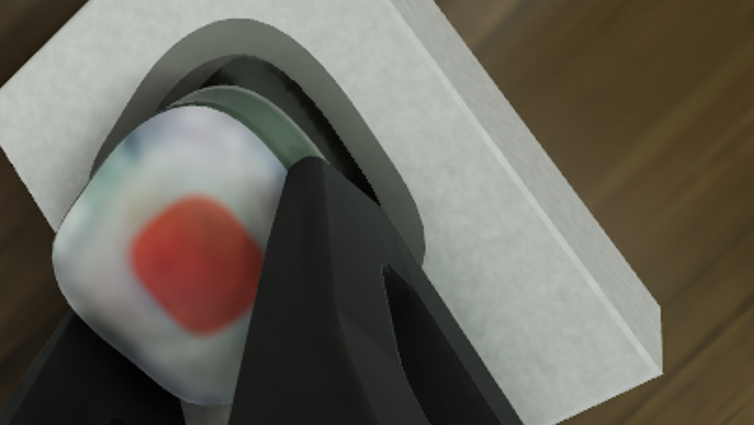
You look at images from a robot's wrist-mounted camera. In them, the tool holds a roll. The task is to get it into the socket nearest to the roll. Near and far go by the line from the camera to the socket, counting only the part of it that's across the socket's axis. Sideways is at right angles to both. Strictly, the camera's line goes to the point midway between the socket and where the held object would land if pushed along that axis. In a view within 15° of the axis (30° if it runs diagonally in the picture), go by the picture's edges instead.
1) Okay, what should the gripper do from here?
Swing the roll's tail end 8 degrees toward the top of the picture and 6 degrees further from the camera, pivoting on its leading end. Shift the roll 1.8 mm toward the top of the picture. Then slide it straight in.

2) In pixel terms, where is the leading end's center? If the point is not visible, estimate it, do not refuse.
[232, 227]

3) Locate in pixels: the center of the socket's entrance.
[240, 207]

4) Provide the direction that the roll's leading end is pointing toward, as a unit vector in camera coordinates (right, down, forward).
[0.27, -0.21, 0.94]

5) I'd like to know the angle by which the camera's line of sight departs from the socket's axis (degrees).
30 degrees

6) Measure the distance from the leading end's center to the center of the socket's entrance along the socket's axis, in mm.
5.7 mm

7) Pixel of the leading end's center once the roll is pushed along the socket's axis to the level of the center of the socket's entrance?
[251, 216]
